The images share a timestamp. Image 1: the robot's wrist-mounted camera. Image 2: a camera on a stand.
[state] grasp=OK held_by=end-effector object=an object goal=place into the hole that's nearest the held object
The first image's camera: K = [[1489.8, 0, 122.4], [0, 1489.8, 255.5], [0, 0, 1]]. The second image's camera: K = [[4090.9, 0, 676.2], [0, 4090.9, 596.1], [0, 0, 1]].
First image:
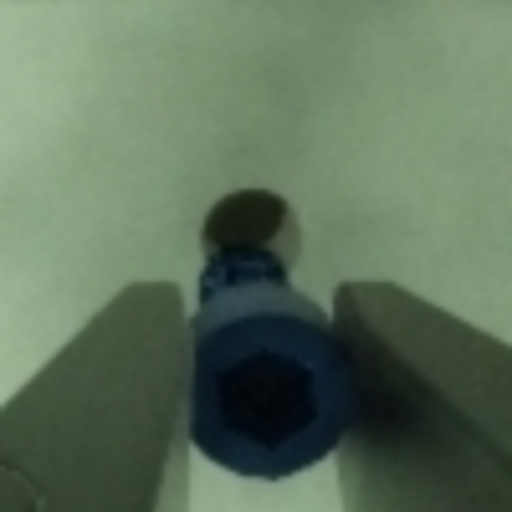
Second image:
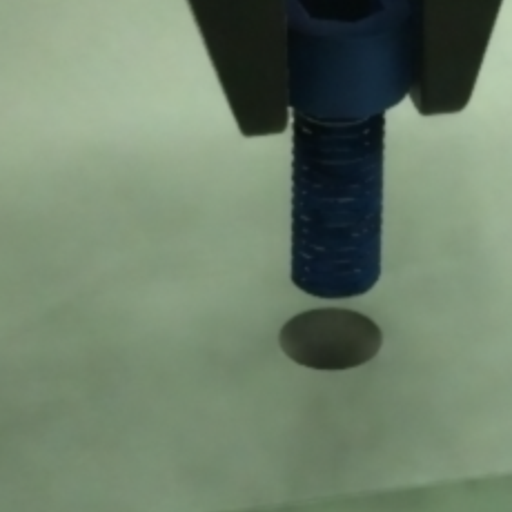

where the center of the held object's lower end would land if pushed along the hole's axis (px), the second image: [335, 314]
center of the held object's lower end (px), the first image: [243, 284]
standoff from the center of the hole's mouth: 4.1 mm
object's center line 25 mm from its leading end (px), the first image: [264, 384]
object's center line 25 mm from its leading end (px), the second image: [340, 30]
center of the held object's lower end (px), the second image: [335, 277]
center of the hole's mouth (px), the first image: [252, 238]
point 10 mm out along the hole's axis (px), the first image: [262, 264]
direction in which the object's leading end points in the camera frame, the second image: [-0.07, 0.78, 0.62]
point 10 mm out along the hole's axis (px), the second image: [330, 245]
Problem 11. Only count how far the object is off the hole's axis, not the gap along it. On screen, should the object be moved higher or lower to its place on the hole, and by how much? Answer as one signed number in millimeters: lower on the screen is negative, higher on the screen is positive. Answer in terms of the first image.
+3.2 mm
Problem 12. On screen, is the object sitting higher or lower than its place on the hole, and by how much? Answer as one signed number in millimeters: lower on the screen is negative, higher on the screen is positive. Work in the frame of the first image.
-3.2 mm
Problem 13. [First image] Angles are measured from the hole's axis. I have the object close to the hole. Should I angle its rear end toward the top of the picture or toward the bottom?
Top
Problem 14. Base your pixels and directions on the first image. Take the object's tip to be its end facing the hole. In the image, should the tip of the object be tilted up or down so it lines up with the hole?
down
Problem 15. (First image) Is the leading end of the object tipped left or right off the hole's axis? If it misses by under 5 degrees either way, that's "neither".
neither
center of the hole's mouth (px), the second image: [330, 337]
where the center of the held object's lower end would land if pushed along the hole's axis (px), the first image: [239, 273]
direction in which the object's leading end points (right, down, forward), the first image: [0.02, -0.26, 0.96]
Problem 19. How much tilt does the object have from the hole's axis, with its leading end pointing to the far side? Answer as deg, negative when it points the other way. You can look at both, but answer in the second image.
-2.1
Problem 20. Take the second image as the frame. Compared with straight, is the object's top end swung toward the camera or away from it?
The top end is swung away from the camera.
